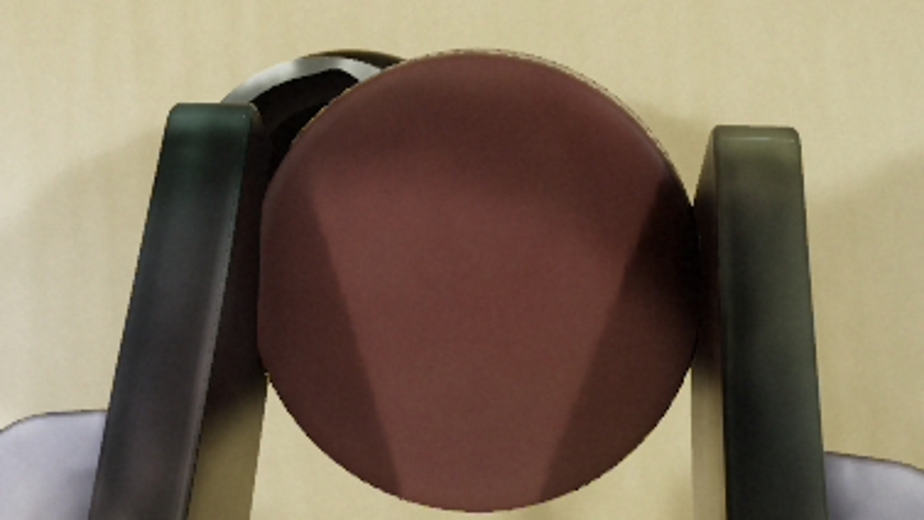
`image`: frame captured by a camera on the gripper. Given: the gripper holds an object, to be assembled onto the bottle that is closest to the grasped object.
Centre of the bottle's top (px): (316, 191)
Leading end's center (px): (478, 266)
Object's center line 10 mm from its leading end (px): (471, 282)
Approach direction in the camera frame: [0.08, 0.20, 0.98]
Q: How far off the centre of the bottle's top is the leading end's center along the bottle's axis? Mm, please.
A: Can't tell exactly from nearly end-on: about 32 to 48 mm. A look from the side would help.
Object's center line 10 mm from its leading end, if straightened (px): (472, 260)
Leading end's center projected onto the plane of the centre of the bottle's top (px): (494, 281)
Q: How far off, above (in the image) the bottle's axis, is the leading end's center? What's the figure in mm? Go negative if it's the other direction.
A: -11.4
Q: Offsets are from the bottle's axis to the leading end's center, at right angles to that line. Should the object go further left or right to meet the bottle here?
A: left
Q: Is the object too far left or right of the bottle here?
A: right
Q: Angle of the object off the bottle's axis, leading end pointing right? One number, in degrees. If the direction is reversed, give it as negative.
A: 0.5
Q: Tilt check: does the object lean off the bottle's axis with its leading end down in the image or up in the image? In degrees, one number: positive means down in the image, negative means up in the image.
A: -10.7
